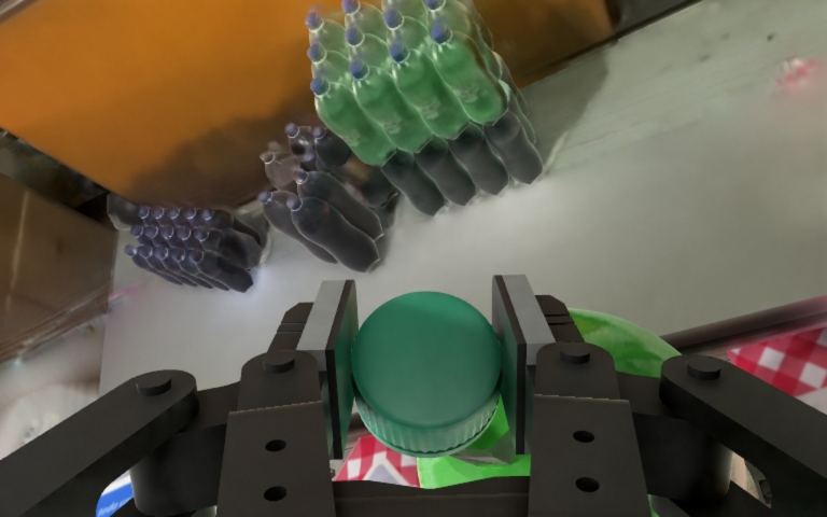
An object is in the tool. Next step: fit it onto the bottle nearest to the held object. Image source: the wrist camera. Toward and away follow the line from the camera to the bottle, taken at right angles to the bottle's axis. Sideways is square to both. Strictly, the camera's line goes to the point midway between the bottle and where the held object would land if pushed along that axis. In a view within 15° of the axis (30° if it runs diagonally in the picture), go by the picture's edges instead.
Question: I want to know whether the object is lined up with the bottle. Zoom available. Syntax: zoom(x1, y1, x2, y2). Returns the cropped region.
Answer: zoom(360, 237, 640, 517)
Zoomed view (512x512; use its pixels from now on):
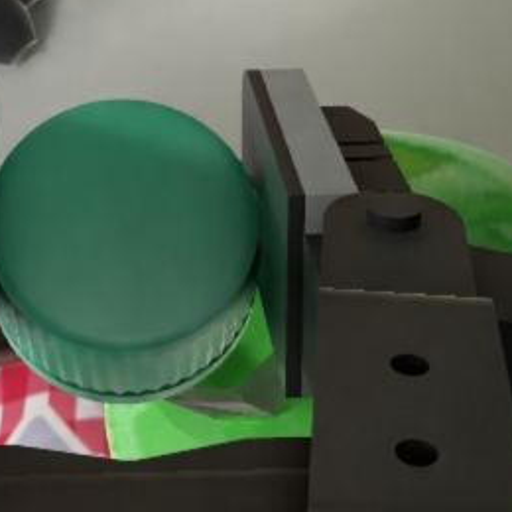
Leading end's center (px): (123, 272)
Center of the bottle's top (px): (206, 300)
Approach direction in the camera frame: [0.44, 0.38, 0.82]
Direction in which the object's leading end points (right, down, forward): [0.03, 0.53, 0.85]
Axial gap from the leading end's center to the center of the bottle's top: 12.2 mm
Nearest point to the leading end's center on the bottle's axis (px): (167, 278)
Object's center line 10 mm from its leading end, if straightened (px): (85, 252)
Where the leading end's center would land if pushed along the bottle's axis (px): (163, 294)

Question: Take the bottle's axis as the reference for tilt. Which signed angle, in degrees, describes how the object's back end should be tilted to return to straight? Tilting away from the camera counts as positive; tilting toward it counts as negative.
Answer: +17°

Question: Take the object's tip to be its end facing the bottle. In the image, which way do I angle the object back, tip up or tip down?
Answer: Tip up

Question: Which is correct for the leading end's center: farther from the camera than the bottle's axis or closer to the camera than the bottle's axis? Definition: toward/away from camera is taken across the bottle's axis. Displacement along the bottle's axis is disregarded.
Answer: Farther
